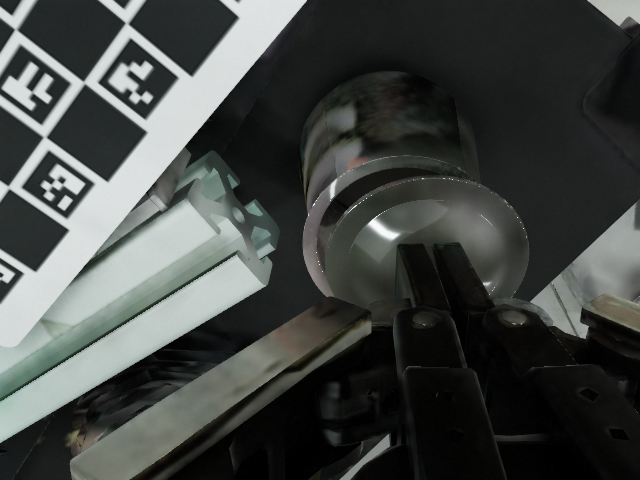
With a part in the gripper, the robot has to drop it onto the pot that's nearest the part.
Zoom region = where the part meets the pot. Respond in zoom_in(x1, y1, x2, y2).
zoom_in(250, 70, 640, 460)
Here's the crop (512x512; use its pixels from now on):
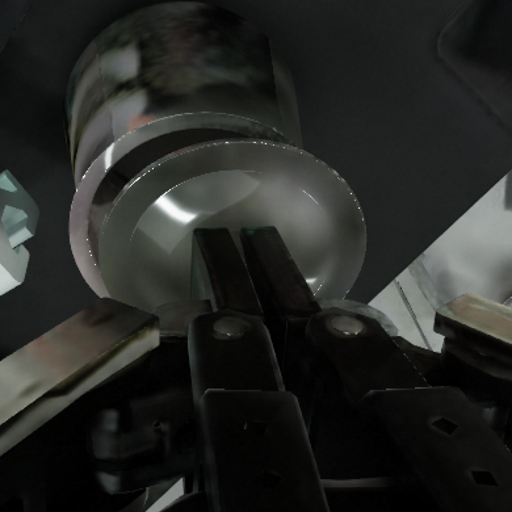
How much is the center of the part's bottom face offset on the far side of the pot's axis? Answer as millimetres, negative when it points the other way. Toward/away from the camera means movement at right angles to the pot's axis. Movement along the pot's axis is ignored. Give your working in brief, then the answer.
Leading end at [229, 251], pot at [197, 232]
Gap along the axis ≈ 3.6 mm
Pushed straight on, it lands at [228, 242]
Its miss has a component of 15.2 px further from the camera
Scale that way ≈ 4.01 px/mm
Offset = 15.2 / 4.01 = 3.8 mm
So: 3.8
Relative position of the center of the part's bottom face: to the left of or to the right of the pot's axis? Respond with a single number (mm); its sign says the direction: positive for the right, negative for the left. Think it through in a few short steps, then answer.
Leading end at [229, 251], pot at [197, 232]
Gap along the axis ≈ 3.6 mm
Pushed straight on, it lands at [228, 242]
Its miss has a component of 28.0 px to the right
Scale that way ≈ 4.74 px/mm
Offset = 28.0 / 4.74 = 5.9 mm
So: 5.9
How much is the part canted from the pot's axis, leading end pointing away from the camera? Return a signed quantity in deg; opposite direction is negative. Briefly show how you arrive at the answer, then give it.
If it were straight, the part would be seen about 32° from end-on
It's seen about 38° from end-on
Its tail end leans 38 - 32 = 6° further from the camera, so its leading end points nearer to the camera
So: -6
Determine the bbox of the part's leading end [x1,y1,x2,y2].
[98, 136, 364, 347]
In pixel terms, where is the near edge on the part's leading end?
[211, 138]
